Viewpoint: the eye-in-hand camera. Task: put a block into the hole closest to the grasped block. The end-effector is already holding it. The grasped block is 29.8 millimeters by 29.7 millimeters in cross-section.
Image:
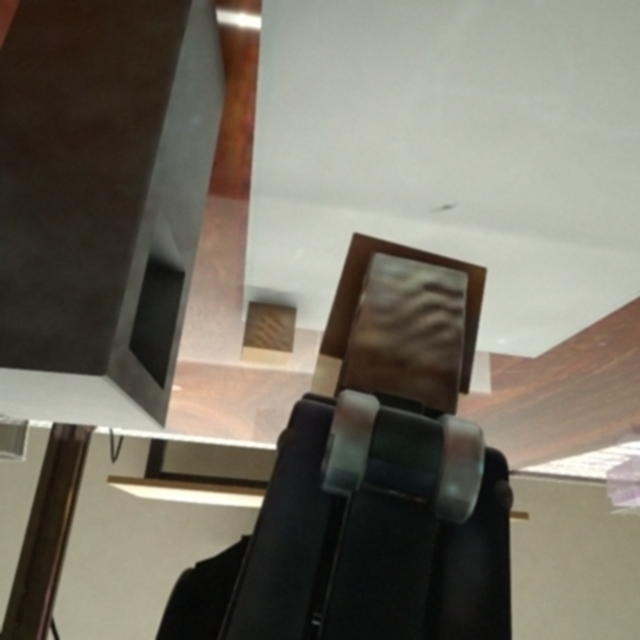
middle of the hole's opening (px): [161, 303]
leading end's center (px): [329, 319]
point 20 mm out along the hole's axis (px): [251, 311]
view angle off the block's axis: 88.7 deg
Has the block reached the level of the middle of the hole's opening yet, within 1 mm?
no
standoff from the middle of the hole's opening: 37.9 mm
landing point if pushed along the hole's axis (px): [163, 304]
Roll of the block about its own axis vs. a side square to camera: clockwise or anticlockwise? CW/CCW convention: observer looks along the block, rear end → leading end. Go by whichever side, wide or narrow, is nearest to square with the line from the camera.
clockwise
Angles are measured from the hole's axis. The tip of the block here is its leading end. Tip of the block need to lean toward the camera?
Yes
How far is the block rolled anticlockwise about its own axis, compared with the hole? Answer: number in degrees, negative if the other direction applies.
-4.0
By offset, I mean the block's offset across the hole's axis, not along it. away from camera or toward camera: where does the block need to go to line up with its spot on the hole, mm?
toward camera, 1.7 mm
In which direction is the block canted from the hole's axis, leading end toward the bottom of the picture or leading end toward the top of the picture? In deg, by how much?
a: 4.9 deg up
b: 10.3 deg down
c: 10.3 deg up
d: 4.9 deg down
c
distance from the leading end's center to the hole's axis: 1.7 mm
